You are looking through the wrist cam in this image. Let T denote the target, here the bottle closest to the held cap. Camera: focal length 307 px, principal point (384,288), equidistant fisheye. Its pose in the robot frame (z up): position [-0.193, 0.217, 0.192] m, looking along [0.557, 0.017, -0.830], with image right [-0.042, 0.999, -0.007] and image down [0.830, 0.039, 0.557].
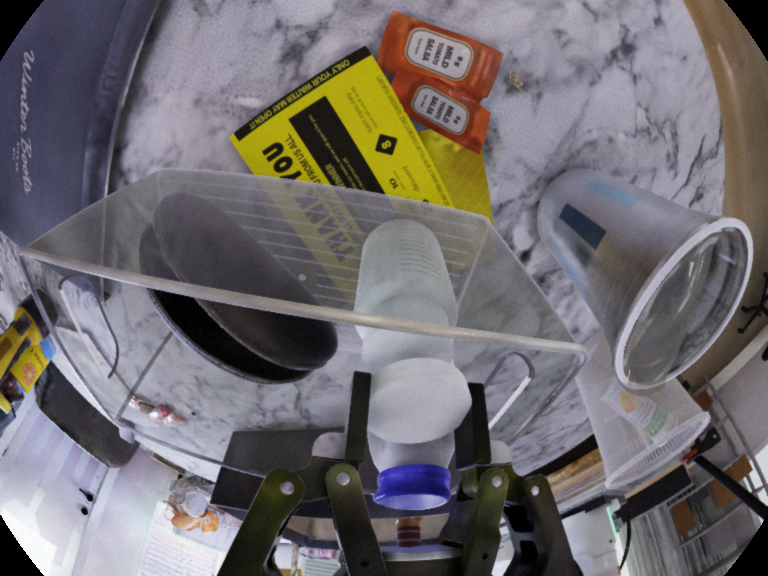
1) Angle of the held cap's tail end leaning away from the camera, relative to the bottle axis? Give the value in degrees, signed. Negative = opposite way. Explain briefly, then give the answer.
If it were straight, the held cap would be seen about 54° from end-on
It's seen about 50° from end-on
Its tail end leans 54 - 50 = 4° closer to the camera, so its leading end points farther from the camera
So: -4
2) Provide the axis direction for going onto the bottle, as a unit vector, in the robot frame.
[0.00, 0.00, -1.00]
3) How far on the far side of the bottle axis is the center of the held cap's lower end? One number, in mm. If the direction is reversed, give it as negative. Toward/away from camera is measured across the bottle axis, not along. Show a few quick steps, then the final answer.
Leading end at (415,395), bottle at (408,356)
Gap along the axis ≈ 11.7 mm
Pushed straight on, it lands at (413,375)
Its miss has a component of 19.5 px farther from the camera
Scale that way ≈ 1.44 px/mm
Offset = 19.5 / 1.44 = 13.5 mm
So: +13.5
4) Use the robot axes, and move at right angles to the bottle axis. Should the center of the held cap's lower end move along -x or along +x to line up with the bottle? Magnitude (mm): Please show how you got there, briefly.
Move right ≈ -1.8 mm, along [-0.15, 0.99, 0.00]
Move farther from the camera ≈ -13.5 mm, along [0.99, 0.15, 0.00]
x: -1.8 × -0.15 + -13.5 × 0.99 = -13.1 mm
So: 13.1 mm -x
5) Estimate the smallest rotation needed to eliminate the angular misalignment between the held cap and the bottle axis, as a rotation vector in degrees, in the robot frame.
[3, 5, 0]
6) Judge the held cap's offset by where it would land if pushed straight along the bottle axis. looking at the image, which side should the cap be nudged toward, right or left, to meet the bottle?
left
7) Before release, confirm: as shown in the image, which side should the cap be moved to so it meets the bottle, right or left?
Left
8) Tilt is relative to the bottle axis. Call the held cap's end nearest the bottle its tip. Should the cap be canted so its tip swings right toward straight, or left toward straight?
Right
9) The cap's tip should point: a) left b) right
b
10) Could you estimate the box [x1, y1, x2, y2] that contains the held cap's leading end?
[362, 357, 466, 425]
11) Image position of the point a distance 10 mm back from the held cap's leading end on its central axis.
(417,413)
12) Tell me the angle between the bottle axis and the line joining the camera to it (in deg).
47
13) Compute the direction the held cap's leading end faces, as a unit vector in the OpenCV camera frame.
[-0.04, -0.48, 0.88]
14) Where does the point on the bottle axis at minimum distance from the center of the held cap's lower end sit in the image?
(409,377)
